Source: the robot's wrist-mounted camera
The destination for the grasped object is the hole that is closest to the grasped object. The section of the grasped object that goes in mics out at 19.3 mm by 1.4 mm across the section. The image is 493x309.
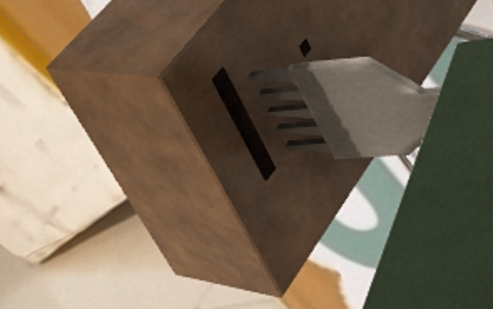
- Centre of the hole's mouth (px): (244,125)
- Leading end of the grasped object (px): (267,111)
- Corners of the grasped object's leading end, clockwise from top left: (247,71), (289,144), (286,150), (244,76)
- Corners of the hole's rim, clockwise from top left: (223,65), (276,168), (265,182), (211,79)
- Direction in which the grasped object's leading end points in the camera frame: [-0.86, 0.06, 0.51]
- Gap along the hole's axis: 1.5 mm
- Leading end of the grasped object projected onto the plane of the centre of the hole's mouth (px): (260,110)
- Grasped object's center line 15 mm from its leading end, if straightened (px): (347,119)
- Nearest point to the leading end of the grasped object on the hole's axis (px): (252,126)

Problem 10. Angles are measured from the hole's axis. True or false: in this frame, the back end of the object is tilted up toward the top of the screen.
True

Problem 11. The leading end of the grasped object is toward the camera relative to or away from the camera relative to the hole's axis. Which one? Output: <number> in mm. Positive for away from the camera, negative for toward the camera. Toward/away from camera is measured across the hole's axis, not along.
3.2

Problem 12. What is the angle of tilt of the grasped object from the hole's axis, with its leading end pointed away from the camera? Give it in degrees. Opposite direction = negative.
-4

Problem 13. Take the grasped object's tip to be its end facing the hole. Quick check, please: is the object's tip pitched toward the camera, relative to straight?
Yes

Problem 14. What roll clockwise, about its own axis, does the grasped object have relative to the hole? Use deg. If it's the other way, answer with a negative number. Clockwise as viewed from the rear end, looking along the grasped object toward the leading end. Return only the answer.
-3

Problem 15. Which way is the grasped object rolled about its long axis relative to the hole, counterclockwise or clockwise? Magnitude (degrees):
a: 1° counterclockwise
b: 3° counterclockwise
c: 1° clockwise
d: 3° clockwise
b
